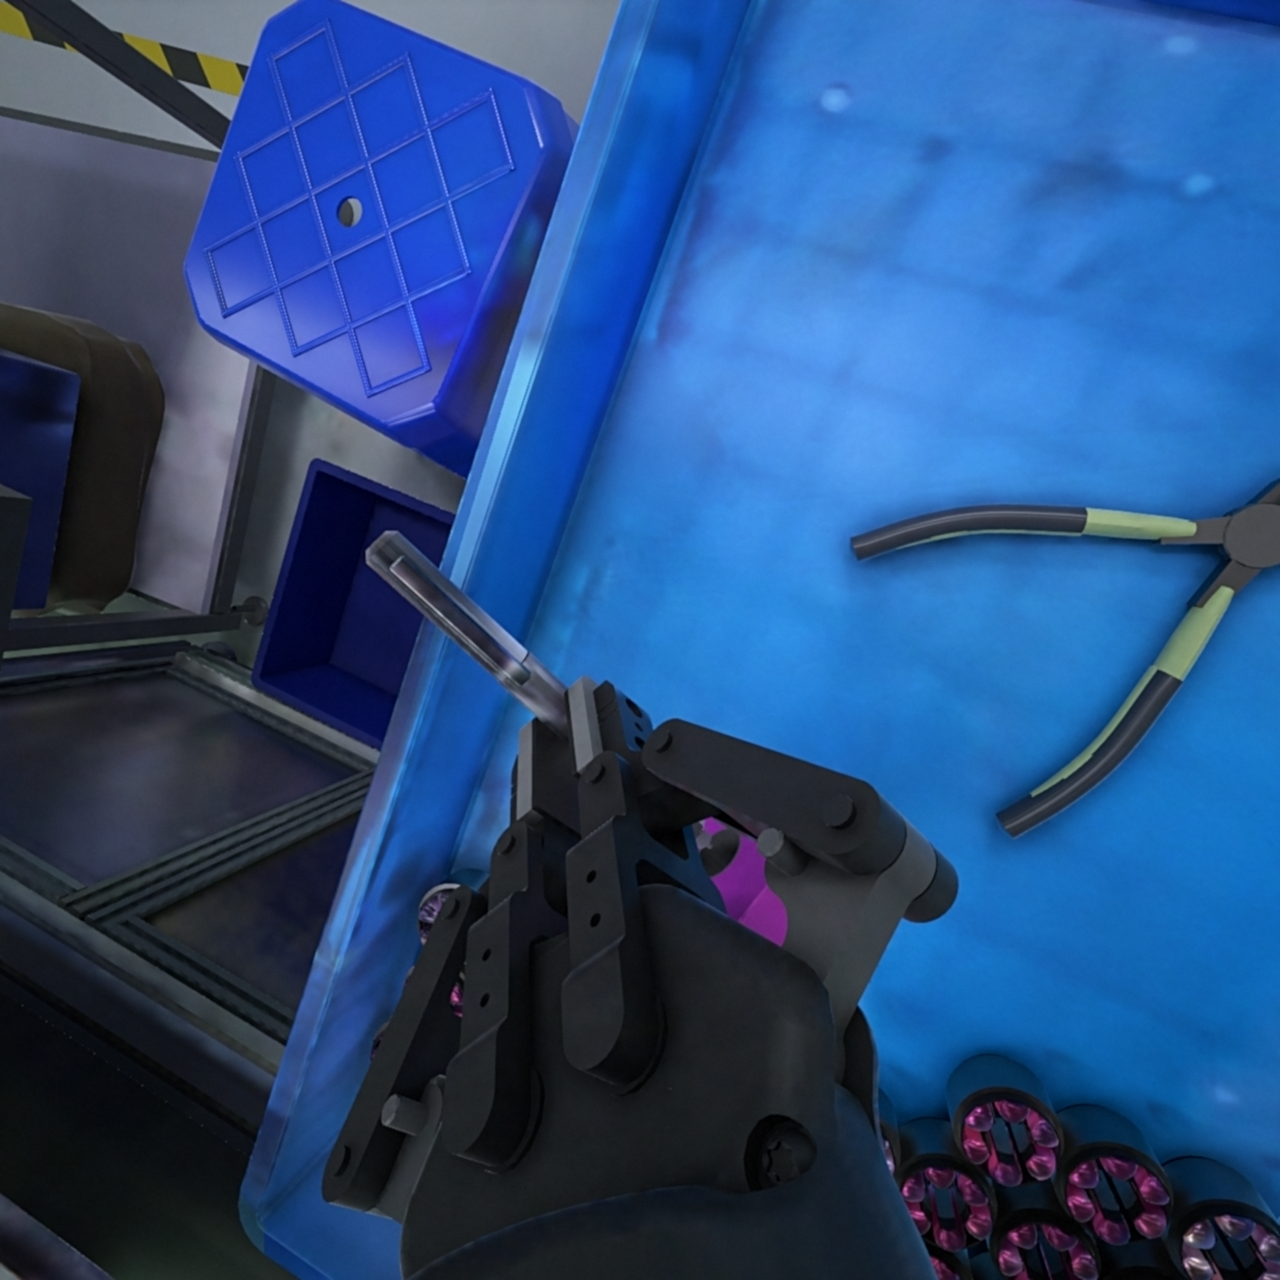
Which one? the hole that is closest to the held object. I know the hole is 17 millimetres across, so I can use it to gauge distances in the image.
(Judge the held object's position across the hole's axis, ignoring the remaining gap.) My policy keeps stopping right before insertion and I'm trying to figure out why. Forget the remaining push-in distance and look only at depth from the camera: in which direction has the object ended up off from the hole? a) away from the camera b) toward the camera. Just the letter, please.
b

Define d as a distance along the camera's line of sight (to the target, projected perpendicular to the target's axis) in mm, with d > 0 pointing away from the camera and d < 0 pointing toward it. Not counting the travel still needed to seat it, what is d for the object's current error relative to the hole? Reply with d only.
-2.0

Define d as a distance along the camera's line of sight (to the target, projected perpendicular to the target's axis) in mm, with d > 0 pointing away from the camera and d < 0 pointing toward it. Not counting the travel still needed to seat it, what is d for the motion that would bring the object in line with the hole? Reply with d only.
2.0
